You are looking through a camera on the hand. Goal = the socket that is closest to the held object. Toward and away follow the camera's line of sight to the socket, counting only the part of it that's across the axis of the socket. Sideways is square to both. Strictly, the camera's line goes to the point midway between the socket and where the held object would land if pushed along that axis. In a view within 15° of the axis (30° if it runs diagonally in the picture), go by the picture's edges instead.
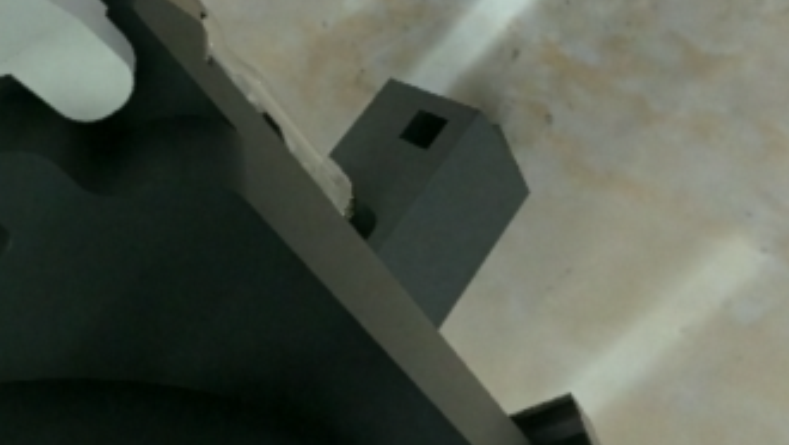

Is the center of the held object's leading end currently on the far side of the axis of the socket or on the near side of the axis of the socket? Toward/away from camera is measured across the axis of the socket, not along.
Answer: far side

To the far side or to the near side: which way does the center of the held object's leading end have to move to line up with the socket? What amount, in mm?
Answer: near side, 2 mm

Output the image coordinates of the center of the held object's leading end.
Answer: [338, 209]

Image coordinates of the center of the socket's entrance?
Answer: [350, 225]

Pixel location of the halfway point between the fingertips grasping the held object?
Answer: [236, 94]

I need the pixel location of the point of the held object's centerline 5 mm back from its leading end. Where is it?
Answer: [330, 199]

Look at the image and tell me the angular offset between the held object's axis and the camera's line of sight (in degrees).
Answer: 43 degrees

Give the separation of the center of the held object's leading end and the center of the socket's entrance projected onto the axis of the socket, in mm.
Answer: 6 mm

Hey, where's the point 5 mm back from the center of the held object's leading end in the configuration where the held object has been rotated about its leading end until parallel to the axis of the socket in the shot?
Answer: [330, 198]

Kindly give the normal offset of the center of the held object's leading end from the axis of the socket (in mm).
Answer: 2 mm
